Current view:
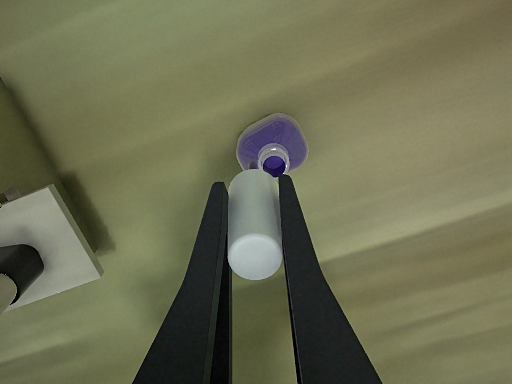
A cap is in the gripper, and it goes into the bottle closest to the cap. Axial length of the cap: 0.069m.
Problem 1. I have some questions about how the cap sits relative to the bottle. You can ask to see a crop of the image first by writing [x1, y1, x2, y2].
[200, 90, 310, 200]
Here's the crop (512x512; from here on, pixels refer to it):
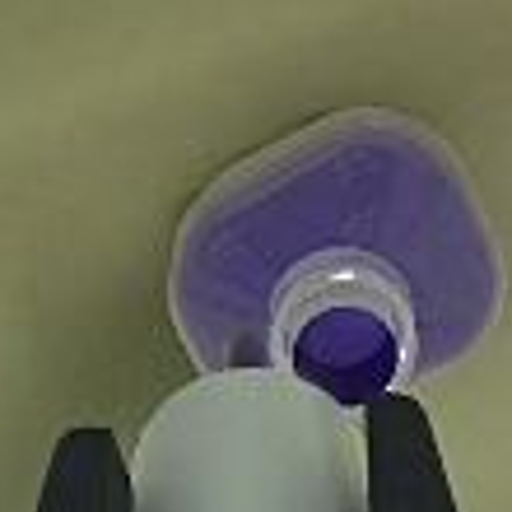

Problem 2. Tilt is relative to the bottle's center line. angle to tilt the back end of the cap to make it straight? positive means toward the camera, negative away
+5°

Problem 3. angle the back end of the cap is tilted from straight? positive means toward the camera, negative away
-5°

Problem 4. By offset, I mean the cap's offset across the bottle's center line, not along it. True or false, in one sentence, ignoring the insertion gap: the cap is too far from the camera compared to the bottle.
False, it is not too far from the camera.

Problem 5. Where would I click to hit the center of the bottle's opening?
(345, 357)

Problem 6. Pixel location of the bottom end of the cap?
(248, 342)

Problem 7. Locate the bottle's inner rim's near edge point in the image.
(343, 307)

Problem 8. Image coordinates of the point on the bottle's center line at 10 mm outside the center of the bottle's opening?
(350, 392)

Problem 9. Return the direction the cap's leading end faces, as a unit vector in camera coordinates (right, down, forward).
[-0.01, -0.41, 0.91]

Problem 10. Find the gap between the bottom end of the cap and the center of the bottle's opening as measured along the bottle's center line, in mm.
2.6

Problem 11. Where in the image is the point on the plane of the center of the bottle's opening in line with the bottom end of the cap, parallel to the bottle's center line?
(248, 334)
